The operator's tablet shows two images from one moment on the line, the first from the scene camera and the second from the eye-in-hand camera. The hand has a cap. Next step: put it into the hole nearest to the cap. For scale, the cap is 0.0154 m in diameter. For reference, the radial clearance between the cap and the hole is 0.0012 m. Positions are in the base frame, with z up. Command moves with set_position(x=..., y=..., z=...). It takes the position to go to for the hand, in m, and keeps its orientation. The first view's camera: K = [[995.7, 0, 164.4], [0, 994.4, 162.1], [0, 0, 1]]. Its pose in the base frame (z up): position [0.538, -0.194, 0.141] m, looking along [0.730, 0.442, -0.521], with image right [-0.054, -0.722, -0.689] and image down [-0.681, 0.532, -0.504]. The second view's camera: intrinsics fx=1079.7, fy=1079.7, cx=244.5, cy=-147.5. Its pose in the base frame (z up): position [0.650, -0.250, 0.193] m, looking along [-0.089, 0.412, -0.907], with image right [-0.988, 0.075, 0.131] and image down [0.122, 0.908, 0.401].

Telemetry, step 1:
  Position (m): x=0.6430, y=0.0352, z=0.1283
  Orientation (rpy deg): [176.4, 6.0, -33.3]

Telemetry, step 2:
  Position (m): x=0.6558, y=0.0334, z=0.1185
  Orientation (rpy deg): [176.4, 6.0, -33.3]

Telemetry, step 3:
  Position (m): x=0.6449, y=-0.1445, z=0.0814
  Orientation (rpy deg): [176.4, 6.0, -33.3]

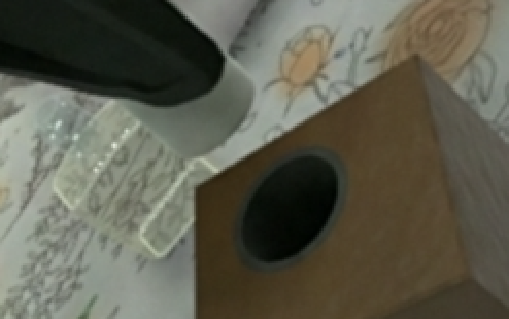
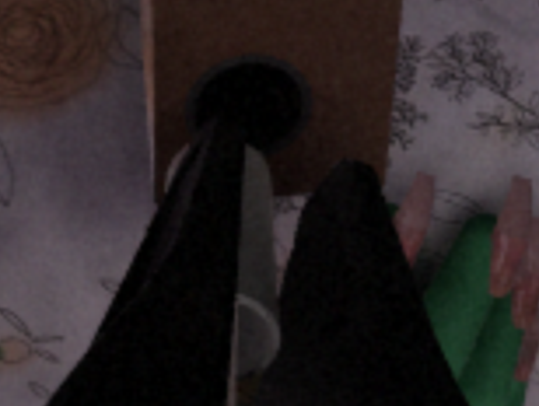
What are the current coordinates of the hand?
x=0.6449, y=-0.1445, z=0.0814

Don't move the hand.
set_position(x=0.6449, y=-0.1445, z=0.0814)

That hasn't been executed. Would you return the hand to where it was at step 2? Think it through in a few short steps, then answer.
Now at x=0.6449, y=-0.1445, z=0.0814
Move by x=0.0109, y=0.1779, z=0.0371
x: 0.6449 + 0.0109 = 0.6558
y: -0.1445 + 0.1779 = 0.0334
z: 0.0814 + 0.0371 = 0.1185
So: set_position(x=0.6558, y=0.0334, z=0.1185)
